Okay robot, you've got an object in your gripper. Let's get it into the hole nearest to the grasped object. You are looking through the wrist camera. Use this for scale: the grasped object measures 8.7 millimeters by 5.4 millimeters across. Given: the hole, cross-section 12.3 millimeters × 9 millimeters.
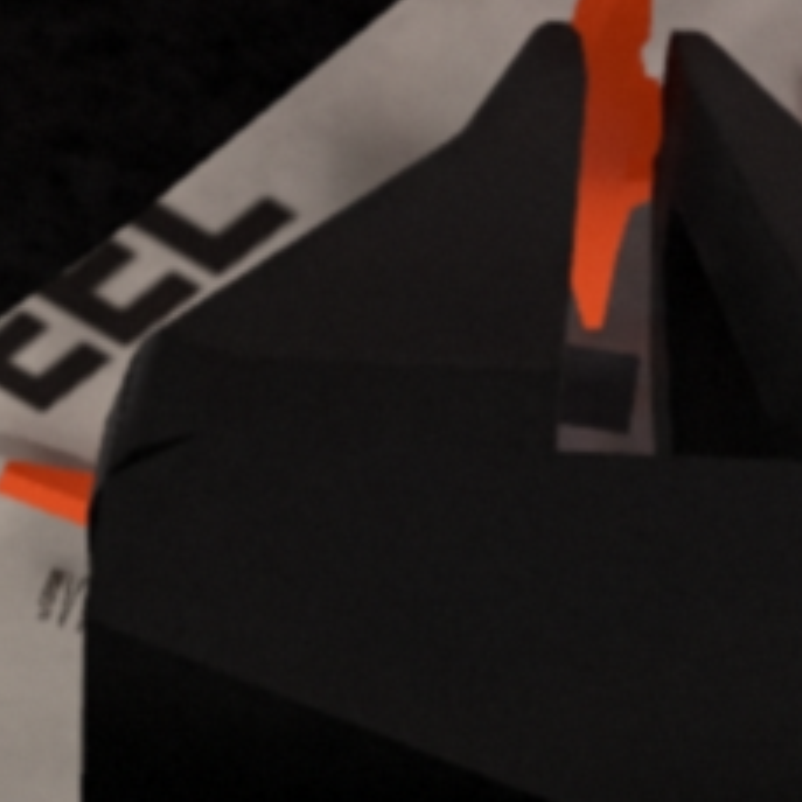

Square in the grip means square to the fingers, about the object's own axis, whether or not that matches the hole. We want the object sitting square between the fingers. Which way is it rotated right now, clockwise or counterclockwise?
Right now it's rotated counterclockwise, by 10°.

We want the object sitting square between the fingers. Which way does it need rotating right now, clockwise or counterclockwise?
It needs rotating clockwise, by 10°.

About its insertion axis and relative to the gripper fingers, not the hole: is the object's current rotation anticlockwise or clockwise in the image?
anticlockwise

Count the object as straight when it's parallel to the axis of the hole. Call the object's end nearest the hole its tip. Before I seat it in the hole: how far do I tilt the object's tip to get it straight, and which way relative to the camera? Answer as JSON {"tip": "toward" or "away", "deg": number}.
{"tip": "toward", "deg": 4}

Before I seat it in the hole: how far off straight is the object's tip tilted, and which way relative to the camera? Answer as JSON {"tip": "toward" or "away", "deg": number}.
{"tip": "away", "deg": 4}

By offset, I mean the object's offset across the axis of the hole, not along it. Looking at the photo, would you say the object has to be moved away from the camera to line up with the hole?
Yes

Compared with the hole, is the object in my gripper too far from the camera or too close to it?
It's too close to the camera.

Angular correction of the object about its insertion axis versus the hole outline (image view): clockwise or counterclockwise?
clockwise
